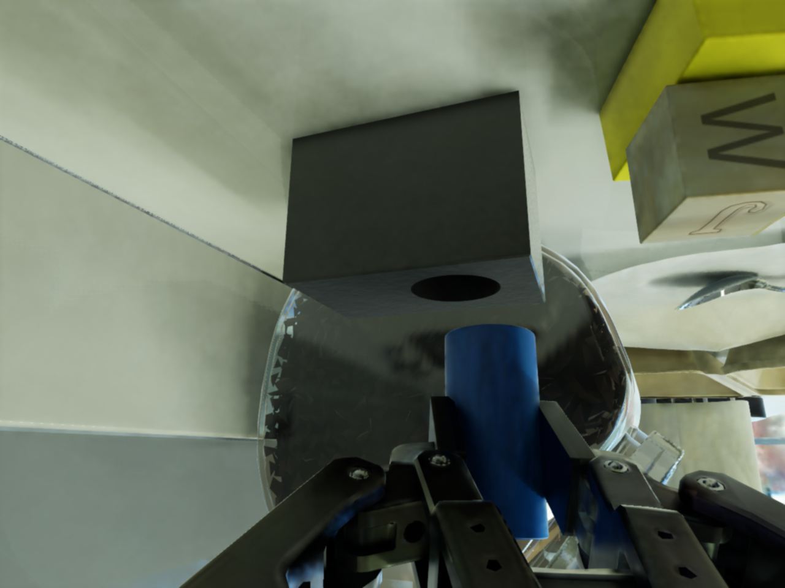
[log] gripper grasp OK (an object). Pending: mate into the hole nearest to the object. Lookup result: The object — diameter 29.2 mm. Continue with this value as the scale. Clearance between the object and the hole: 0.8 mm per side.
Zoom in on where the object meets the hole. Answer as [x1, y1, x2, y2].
[230, 178, 640, 588]
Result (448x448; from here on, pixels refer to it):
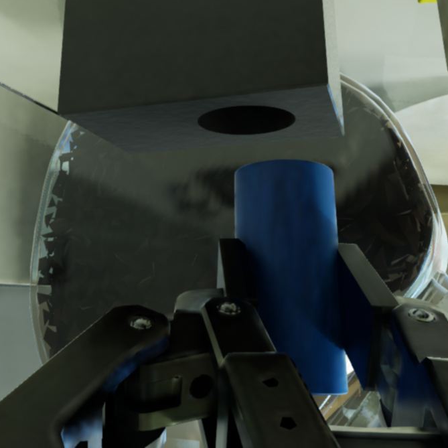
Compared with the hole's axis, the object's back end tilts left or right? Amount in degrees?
1° left
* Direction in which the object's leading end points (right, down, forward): [0.03, -0.93, 0.36]
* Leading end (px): (283, 173)
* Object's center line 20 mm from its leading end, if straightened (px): (286, 240)
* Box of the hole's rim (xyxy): [197, 105, 295, 134]
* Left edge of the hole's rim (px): (197, 123)
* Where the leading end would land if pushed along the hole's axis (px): (280, 116)
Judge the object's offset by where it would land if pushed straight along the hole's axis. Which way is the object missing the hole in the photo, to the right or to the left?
It's missing it to the right.
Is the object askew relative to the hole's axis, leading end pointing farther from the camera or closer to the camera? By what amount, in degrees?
4° farther
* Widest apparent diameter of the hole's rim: 98 px
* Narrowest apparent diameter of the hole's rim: 29 px
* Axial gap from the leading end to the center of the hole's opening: 18 mm
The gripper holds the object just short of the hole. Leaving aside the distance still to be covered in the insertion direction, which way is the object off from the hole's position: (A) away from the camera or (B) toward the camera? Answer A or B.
B
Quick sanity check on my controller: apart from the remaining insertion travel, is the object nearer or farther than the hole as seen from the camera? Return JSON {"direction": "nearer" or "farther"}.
{"direction": "nearer"}
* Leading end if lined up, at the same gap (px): (247, 176)
